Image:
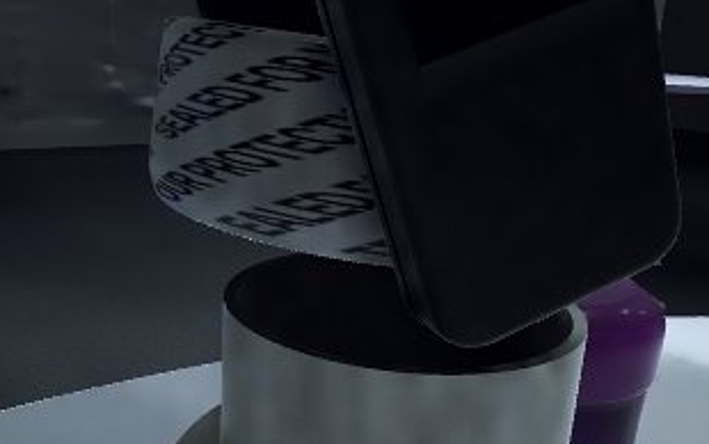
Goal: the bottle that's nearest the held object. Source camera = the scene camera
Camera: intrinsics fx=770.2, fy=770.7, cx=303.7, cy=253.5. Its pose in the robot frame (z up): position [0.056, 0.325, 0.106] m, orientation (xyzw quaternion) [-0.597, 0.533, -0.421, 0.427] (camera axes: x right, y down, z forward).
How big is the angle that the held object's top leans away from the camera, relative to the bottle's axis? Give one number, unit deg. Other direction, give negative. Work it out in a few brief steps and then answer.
Leading end at (345, 211)
10 mm back along its center line: (362, 112)
If it were straight, that would be at (352, 111)
The difference has a component of 0.3 px away from the camera
At about 1.09 px/mm, that's 0.3 / 1.09 = 0.3 mm
Its top leans asin(0.3 / 10) = 2° that way, so its leading end points towards the camera
=> 2
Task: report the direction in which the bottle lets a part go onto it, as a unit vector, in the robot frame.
[0.00, 0.00, -1.00]
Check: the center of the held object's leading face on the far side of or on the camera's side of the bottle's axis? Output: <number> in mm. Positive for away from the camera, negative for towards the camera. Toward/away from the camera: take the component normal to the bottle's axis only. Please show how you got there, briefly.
Leading end at (345, 211), bottle at (400, 298)
Gap along the axis ≈ 6.5 mm
Pushed straight on, it lands at (342, 272)
Its miss has a component of 20.9 px away from the camera
Scale that way ≈ 3.18 px/mm
Offset = 20.9 / 3.18 = 6.6 mm
=> 6.6
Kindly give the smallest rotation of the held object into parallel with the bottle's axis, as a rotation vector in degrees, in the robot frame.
[-6, -1, 0]
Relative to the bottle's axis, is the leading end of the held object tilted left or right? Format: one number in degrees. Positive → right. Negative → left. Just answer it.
-6
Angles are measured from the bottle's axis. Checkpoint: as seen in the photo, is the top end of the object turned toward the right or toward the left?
right
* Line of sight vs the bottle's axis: 71°
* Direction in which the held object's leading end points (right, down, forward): [-0.15, 0.95, 0.26]
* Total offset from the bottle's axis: 8.9 mm
